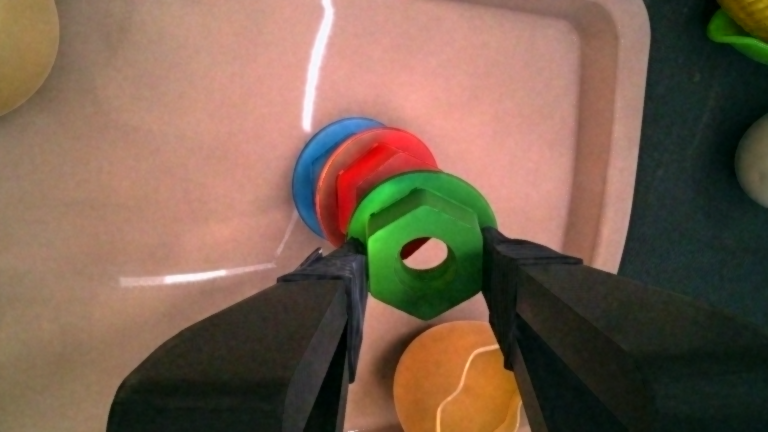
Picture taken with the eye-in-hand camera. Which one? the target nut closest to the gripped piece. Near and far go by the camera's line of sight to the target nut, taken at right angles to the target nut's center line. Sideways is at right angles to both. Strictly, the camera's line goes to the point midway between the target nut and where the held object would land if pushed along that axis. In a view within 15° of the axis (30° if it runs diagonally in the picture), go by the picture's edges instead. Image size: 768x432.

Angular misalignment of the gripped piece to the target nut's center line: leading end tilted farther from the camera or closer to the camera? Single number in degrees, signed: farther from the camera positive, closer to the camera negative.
20
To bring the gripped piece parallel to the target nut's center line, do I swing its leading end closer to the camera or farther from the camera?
closer
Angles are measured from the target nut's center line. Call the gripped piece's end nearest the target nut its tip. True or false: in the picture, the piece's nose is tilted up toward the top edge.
True
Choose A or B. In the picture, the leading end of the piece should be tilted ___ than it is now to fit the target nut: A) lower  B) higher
A
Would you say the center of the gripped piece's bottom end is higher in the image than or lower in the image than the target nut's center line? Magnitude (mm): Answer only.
4.3 mm lower
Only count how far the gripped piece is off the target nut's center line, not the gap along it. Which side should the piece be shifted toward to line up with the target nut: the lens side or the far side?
the lens side
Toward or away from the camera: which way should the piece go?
Toward the camera
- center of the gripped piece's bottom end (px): (421, 240)
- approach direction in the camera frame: [-0.45, -0.27, 0.85]
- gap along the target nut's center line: 8.4 mm
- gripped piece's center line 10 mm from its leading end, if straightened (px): (444, 254)
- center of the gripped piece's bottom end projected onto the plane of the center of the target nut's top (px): (404, 229)
